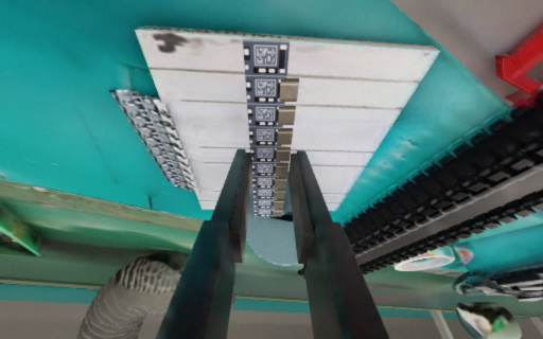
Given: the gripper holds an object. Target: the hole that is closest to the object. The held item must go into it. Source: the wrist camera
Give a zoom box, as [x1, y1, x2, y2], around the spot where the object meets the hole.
[160, 100, 350, 290]
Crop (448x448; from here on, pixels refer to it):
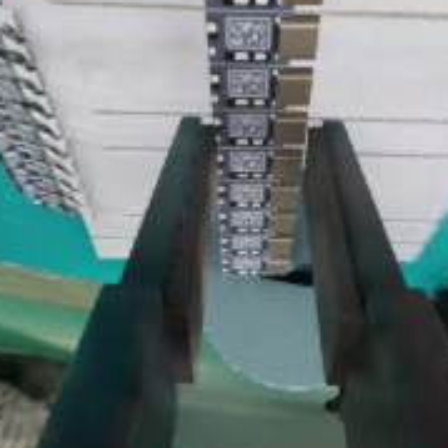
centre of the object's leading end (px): [255, 273]
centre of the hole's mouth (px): [297, 274]
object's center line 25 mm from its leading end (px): [255, 225]
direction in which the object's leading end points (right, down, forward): [-0.01, 0.69, 0.73]
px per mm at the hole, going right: 3.2
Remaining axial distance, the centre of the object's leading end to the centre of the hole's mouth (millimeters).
Unclear when looking along the axis: roughly 0 to 9 mm. A side view would help.
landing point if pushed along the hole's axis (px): [254, 274]
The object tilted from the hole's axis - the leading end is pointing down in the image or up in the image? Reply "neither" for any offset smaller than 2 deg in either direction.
down
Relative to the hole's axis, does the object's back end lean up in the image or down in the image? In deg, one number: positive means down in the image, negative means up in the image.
-27
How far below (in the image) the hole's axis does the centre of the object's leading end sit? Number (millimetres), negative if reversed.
-0.2
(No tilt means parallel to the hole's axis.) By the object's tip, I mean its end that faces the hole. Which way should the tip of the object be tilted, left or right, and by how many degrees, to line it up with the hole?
Left, 5 degrees
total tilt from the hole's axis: 28 deg
